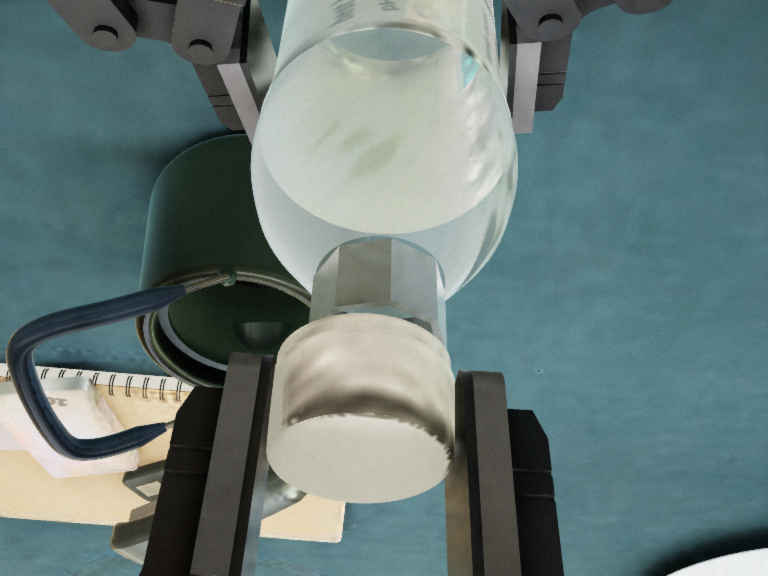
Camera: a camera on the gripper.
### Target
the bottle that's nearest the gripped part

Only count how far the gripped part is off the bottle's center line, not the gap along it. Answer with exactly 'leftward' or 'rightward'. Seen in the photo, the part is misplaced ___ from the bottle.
leftward
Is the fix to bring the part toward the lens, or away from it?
Away from the lens, 4.0 mm.
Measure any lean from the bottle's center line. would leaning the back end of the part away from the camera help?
no
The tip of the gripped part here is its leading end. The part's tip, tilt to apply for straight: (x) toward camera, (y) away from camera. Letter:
y
